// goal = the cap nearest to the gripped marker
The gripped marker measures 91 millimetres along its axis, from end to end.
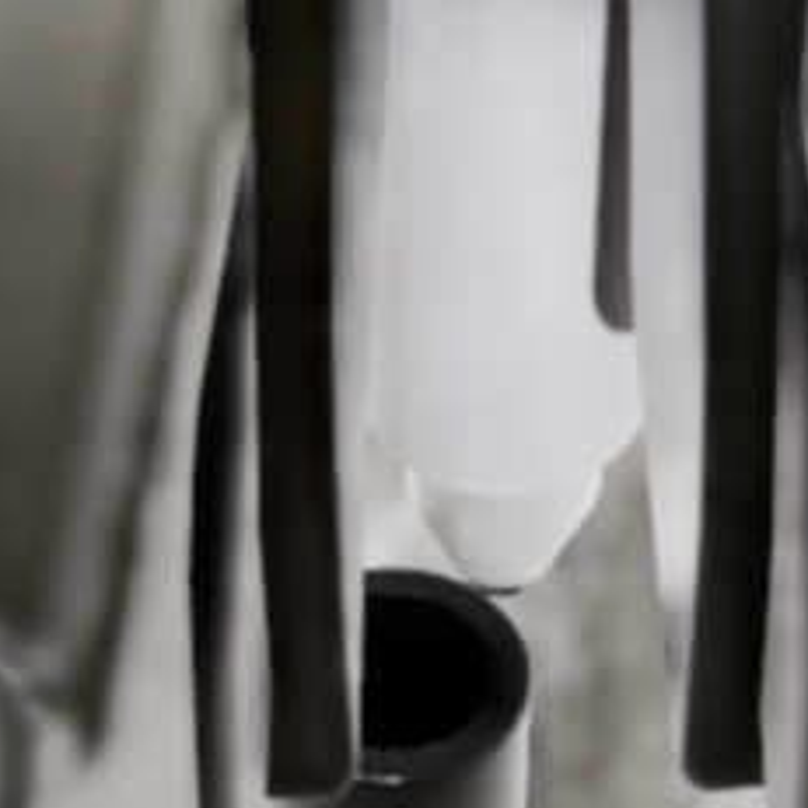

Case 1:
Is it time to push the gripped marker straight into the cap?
No. Tilt the gripped marker's back end 12° further from the camera, pivoting on its leading end. Move the gripped marker 3.9 mm to the left and 3.0 mm nearer to the camera. Then push it straight in.
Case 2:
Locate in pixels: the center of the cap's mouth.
(392, 670)
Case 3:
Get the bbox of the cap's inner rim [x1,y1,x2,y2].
[289, 592, 494, 750]
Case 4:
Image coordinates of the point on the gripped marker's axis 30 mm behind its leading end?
(509, 124)
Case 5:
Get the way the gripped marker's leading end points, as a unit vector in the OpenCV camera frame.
[0.03, 0.44, 0.90]
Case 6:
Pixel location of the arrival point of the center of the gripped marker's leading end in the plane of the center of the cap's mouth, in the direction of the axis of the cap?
(500, 610)
